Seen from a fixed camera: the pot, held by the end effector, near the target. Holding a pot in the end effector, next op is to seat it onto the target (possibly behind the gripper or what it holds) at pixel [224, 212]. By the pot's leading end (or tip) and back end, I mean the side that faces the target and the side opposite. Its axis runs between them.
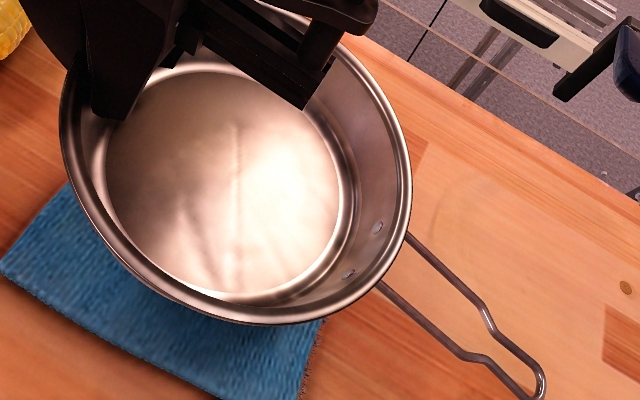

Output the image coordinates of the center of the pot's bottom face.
(236, 175)
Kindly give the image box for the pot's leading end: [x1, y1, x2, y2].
[85, 61, 349, 310]
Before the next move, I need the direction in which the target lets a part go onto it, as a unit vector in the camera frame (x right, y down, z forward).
[-0.29, 0.48, 0.83]
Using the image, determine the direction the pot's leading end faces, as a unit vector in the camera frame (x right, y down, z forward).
[-0.47, 0.35, 0.81]
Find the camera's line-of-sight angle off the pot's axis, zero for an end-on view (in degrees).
30 deg
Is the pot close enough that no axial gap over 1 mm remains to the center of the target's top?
No
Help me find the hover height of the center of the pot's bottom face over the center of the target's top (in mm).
26.9 mm
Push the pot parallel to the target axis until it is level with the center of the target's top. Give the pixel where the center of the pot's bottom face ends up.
(226, 212)
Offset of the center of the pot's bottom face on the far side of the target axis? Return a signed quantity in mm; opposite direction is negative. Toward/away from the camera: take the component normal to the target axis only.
0.0
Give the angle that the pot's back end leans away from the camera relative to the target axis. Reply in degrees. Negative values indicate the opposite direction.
-5
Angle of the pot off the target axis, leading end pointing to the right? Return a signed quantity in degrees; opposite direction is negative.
-12
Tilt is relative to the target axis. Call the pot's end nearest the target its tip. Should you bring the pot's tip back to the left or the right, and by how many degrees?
The right, 12°
